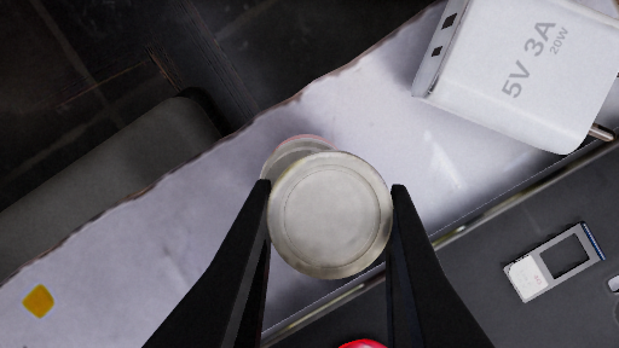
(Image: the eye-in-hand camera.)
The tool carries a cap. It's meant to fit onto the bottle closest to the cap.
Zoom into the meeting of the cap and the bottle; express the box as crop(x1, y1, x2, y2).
crop(220, 60, 460, 300)
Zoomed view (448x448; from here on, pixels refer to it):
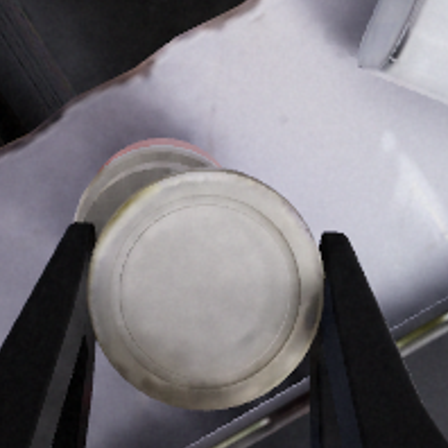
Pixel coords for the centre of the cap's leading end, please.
(205, 279)
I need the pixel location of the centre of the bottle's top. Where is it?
(160, 251)
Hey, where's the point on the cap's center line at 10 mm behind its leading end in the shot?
(204, 292)
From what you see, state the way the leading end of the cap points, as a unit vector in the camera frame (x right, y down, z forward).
[0.06, -0.10, 0.99]
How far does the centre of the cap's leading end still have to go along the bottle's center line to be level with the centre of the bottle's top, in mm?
Can't tell exactly from nearly end-on: probably 1 to 16 mm. A look from the side would help.
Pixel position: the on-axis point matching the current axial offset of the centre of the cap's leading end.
(159, 257)
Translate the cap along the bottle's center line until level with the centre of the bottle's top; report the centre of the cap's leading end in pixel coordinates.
(204, 272)
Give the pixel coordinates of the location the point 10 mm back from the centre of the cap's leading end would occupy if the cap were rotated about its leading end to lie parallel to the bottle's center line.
(207, 298)
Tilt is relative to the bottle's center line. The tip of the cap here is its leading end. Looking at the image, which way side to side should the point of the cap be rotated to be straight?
Left
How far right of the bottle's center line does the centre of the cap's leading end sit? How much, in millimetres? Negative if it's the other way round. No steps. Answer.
6.6
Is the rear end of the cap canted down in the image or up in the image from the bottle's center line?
Up
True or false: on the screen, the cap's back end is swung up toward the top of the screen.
True
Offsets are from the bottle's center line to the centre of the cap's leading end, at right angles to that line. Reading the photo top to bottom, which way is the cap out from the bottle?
Toward the bottom
